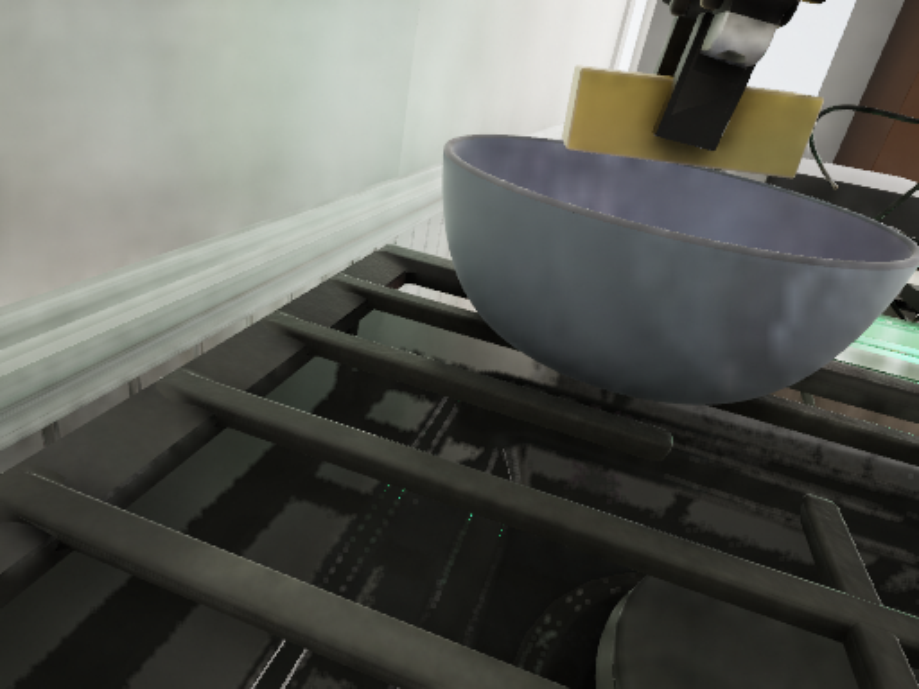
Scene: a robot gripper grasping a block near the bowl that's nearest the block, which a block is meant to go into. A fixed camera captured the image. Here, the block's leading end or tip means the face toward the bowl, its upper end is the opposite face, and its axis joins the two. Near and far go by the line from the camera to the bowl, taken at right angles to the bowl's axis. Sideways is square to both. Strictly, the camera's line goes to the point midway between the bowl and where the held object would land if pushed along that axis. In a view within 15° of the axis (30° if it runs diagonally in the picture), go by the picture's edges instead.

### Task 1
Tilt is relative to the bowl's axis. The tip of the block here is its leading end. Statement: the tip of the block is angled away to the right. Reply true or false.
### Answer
true

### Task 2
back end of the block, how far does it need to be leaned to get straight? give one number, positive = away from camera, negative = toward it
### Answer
+3°

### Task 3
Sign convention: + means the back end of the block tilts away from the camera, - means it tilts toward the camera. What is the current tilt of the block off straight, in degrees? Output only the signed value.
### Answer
-3
